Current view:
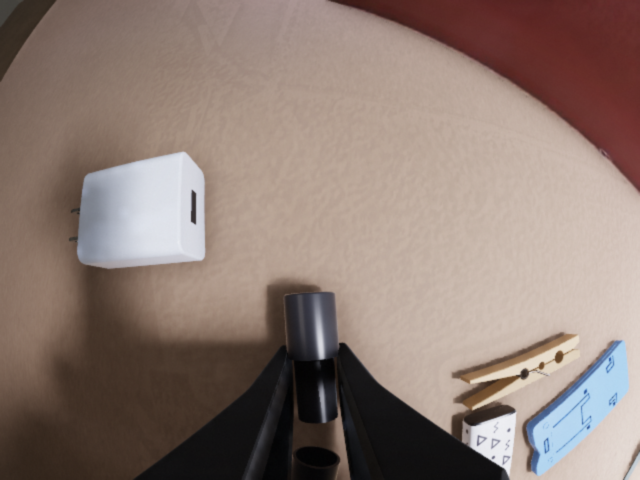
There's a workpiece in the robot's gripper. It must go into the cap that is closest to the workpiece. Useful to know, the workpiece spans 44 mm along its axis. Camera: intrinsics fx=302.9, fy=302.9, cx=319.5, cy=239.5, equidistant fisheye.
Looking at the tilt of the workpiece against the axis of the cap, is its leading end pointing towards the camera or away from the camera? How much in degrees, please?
1 degree towards
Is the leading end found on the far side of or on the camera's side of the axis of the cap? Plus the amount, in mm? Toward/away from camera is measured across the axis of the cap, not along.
2.7 mm to the camera's side
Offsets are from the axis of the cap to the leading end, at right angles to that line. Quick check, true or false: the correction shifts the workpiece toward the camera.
False
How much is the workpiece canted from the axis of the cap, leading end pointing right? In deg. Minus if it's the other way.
13
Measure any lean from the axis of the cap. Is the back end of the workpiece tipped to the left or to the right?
left
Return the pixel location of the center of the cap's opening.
x=316, y=456
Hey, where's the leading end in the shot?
x=318, y=416
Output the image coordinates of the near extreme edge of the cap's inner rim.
x=314, y=466
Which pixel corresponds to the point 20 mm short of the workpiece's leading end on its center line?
x=314, y=362
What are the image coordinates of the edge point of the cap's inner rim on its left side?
x=295, y=452
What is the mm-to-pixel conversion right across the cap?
2.7
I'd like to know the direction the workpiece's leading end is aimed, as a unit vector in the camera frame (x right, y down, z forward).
[0.07, 0.97, -0.22]
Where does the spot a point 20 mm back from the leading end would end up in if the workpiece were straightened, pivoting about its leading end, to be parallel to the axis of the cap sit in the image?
x=327, y=363
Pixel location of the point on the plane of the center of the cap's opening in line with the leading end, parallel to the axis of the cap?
x=310, y=458
